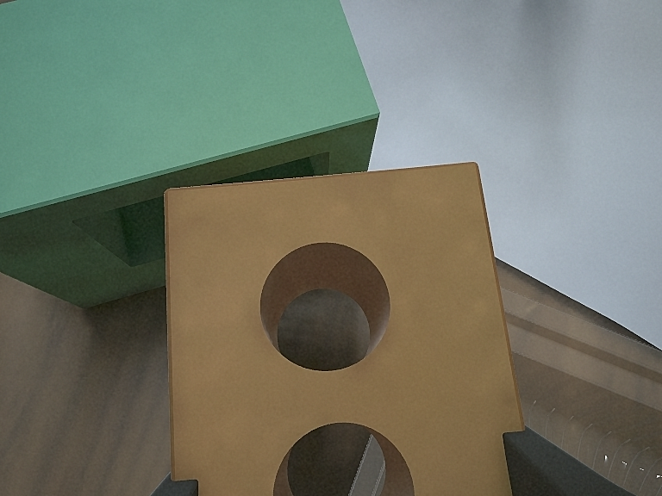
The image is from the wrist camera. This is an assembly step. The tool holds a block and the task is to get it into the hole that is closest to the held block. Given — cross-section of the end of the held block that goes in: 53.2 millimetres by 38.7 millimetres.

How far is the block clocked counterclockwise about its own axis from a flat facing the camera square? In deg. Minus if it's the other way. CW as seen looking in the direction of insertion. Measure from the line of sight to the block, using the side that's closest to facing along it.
-2.2

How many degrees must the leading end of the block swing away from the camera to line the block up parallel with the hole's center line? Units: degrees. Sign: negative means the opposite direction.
0.0

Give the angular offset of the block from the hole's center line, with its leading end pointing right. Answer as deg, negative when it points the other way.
11.2

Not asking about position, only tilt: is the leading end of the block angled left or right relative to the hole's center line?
right

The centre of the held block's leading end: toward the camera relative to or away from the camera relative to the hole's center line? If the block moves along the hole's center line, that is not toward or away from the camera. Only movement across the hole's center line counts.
toward

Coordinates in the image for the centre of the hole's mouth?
(218, 216)

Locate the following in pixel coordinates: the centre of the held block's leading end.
(321, 210)

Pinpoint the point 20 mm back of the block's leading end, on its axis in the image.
(332, 309)

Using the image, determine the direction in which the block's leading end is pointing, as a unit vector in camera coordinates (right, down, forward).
[-0.10, -0.96, 0.26]

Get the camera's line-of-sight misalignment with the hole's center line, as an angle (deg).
69.6

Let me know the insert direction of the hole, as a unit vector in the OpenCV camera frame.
[-0.29, -0.92, 0.25]

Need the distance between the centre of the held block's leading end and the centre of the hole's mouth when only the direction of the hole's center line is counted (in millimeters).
12.9

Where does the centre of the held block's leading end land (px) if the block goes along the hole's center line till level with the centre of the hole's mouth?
(303, 152)
